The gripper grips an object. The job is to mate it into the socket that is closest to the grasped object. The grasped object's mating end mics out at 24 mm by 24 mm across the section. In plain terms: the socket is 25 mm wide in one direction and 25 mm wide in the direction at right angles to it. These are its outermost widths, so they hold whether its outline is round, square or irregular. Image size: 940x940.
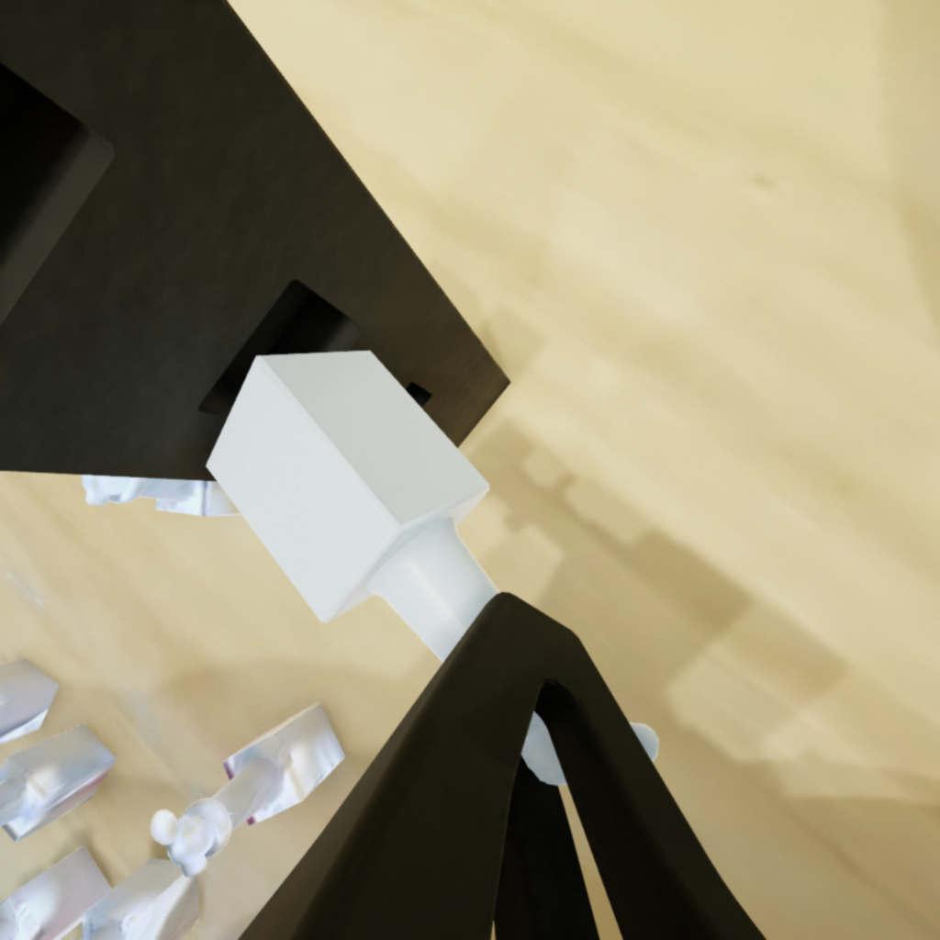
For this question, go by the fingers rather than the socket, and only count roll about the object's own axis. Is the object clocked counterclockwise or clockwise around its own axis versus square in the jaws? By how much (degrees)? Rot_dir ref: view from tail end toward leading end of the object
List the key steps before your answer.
Across its leading end, its midline runs from (264, 451) to (318, 349)
Square in the fingers, that would run from (259, 452) to (323, 349)
So it's rolled about 5° counterclockwise
Answer: counterclockwise, 5 deg

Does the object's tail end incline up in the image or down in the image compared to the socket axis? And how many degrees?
down, 8 deg

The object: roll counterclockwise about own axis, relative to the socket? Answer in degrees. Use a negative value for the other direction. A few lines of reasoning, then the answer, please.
Across its leading end, its midline runs from (264, 451) to (318, 349)
Matched to the socket, that would run from (242, 453) to (338, 353)
So it's rolled about 24° counterclockwise
Answer: 24
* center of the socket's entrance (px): (290, 365)
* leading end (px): (289, 404)
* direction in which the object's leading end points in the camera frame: [-0.65, -0.73, 0.23]
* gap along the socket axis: 5.0 mm
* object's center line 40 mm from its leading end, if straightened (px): (465, 564)
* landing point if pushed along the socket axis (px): (269, 386)
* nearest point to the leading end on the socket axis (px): (309, 382)
